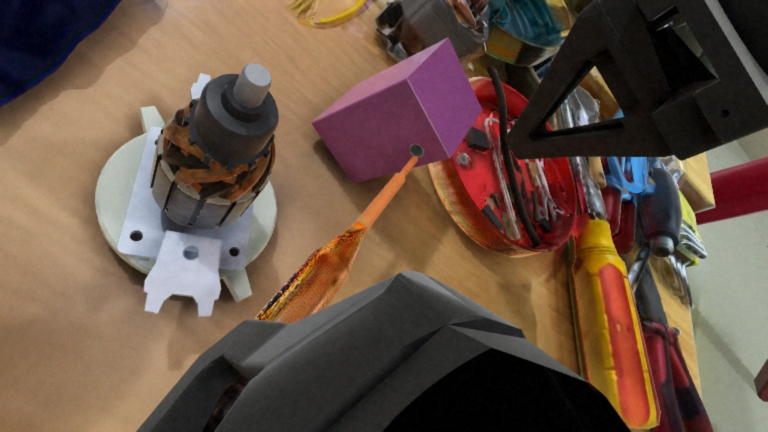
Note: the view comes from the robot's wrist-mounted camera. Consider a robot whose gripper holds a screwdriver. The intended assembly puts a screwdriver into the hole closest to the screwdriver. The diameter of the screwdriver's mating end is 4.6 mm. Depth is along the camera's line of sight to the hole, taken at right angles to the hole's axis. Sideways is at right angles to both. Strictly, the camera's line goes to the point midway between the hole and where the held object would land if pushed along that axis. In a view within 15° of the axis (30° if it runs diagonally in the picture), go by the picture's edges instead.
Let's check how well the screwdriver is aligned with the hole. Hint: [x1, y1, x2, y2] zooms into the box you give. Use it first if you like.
[360, 110, 460, 210]
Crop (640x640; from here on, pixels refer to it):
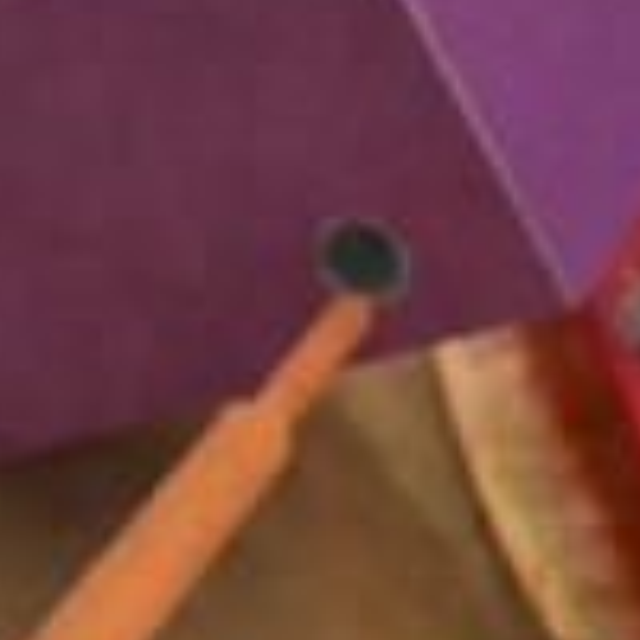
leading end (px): (364,298)
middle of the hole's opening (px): (362,259)
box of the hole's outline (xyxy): [320, 219, 405, 298]
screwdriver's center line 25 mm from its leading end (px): (173,537)
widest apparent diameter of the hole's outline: 93 px
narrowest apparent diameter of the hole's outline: 69 px
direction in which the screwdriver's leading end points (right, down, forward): [0.46, -0.61, 0.64]
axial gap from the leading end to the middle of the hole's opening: 0.002 m
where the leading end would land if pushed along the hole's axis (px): (380,277)

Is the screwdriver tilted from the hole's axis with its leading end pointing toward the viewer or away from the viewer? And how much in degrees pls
away, 3 degrees
